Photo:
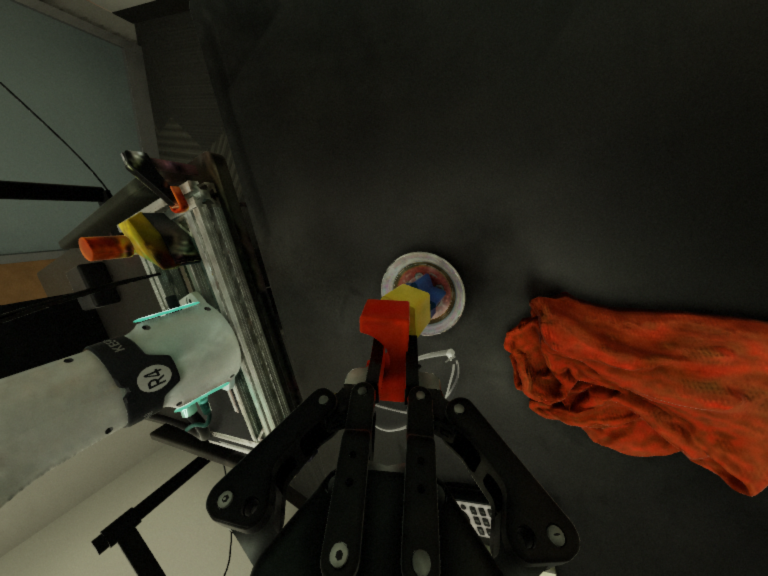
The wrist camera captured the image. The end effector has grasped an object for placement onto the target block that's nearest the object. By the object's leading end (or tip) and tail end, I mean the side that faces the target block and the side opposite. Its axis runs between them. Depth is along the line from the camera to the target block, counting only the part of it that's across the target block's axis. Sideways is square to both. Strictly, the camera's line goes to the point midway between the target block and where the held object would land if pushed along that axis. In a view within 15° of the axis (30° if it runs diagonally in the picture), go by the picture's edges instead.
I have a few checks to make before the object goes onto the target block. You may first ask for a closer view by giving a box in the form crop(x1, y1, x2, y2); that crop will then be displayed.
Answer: crop(300, 280, 450, 430)
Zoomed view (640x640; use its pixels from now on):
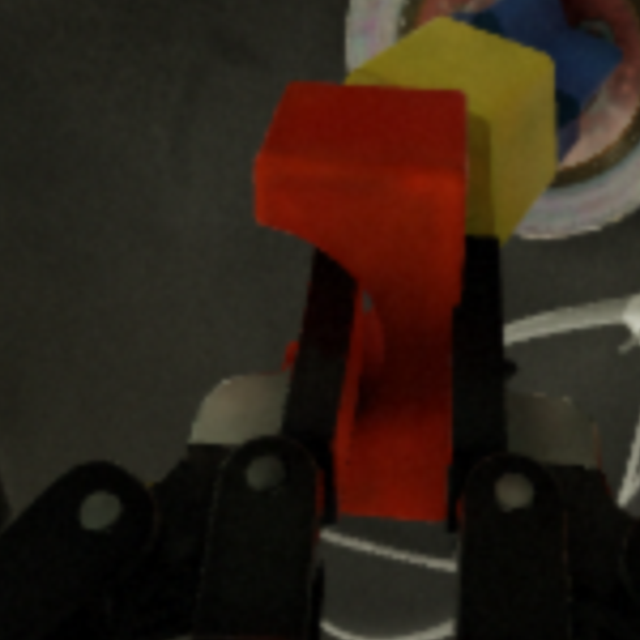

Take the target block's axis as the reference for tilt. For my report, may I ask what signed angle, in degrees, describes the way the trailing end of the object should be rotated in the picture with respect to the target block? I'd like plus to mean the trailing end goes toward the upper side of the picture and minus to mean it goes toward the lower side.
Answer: +17°

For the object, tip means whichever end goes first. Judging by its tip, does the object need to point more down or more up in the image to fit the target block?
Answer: down

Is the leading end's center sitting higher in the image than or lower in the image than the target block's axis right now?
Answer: Lower

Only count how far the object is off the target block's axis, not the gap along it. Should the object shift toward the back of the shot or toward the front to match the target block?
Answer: Toward the front

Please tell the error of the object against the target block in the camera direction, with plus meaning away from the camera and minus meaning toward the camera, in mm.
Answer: +7.0 mm

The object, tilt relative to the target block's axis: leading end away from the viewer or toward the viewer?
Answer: Away
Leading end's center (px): (372, 246)
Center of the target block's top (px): (395, 180)
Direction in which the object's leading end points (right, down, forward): [0.10, -0.34, 0.94]
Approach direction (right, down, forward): [0.42, -0.25, 0.87]
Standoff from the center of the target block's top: 8.9 mm
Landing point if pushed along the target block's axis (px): (393, 225)
